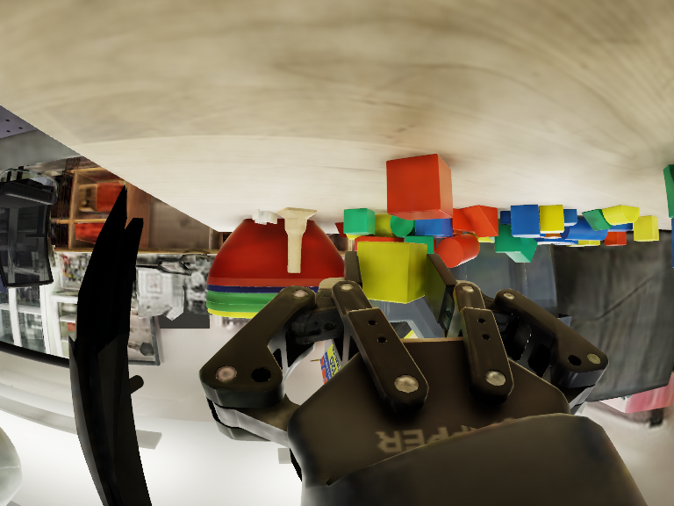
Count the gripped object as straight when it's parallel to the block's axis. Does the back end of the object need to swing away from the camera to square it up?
No

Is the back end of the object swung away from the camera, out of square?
Yes

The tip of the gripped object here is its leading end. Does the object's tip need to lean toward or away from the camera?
It needs to lean away from the camera.

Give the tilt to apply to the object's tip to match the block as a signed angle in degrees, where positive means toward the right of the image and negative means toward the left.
-2°

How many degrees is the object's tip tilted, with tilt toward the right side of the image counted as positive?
2°

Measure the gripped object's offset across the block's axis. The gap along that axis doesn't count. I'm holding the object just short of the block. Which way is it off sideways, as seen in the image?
Left.
